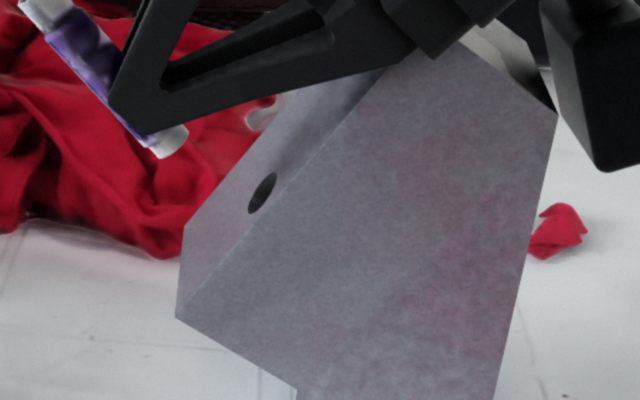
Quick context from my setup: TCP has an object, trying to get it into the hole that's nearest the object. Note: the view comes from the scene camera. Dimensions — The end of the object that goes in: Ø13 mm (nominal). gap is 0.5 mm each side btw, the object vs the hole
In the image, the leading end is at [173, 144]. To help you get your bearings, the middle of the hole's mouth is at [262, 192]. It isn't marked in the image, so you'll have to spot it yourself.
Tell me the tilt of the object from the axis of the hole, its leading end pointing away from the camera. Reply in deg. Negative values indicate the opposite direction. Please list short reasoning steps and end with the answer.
If it were straight, the object would be seen about 77° from end-on
It's seen about 71° from end-on
Its back end leans 77 - 71 = 6° nearer to the camera, so its leading end points further from the camera
Answer: 6
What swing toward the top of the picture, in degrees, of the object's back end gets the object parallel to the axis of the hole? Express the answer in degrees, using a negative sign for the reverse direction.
-14
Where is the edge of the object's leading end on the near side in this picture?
[178, 148]
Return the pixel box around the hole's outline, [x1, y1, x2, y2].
[247, 172, 277, 214]
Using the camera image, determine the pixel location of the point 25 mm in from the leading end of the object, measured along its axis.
[114, 79]
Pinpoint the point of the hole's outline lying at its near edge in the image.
[268, 196]
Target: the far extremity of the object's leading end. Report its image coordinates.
[168, 140]
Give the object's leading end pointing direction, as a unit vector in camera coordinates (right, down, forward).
[0.59, 0.69, 0.42]
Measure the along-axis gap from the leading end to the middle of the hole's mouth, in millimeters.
29.3
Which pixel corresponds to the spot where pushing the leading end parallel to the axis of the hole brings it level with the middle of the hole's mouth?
[258, 199]
